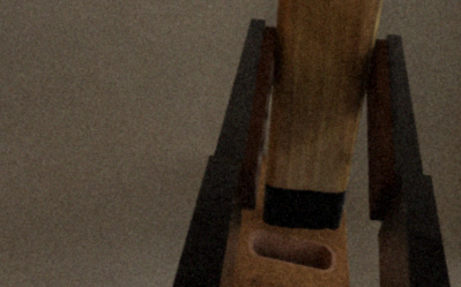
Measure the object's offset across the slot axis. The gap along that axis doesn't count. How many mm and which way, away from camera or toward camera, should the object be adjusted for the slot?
6.2 mm toward the camera.
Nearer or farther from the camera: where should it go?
nearer
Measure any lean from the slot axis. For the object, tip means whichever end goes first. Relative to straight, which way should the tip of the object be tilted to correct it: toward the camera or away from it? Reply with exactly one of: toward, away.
toward
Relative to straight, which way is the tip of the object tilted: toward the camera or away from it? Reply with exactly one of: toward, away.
away
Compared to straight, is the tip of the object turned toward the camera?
No
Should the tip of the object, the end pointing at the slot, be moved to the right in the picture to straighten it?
No
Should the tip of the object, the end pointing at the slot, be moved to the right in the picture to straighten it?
No
